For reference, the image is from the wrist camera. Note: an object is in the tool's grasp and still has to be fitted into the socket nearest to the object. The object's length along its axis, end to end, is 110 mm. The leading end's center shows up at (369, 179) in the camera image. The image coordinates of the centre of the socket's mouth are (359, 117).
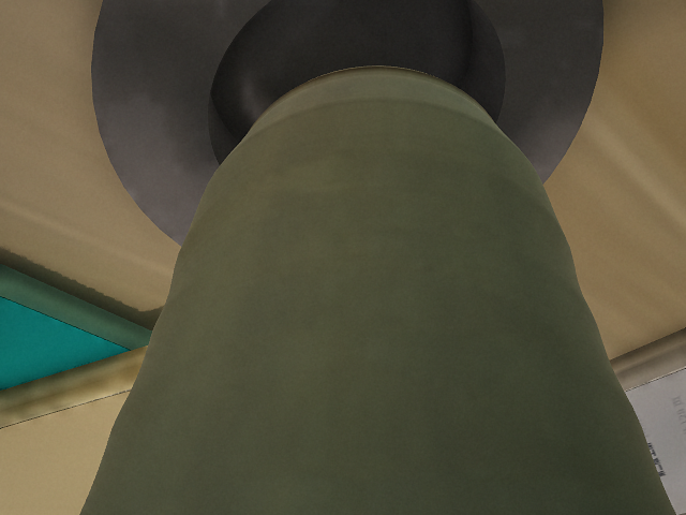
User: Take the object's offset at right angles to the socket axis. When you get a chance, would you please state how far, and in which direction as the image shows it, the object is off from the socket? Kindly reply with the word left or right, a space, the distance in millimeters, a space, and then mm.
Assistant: left 3 mm
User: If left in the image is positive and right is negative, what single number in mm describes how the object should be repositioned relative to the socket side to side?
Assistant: -3 mm
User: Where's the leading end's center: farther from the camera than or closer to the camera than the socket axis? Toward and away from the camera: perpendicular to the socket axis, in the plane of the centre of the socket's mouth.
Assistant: farther
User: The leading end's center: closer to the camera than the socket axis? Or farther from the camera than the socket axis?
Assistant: farther
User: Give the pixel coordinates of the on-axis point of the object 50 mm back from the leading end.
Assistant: (370, 349)
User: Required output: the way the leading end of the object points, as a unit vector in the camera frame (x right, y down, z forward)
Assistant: [0.03, -0.71, 0.71]
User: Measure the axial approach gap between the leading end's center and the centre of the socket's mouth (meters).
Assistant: 0.016 m
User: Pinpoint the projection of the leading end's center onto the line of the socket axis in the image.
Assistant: (372, 153)
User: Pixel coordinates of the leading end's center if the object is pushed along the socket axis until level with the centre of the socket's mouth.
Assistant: (357, 143)
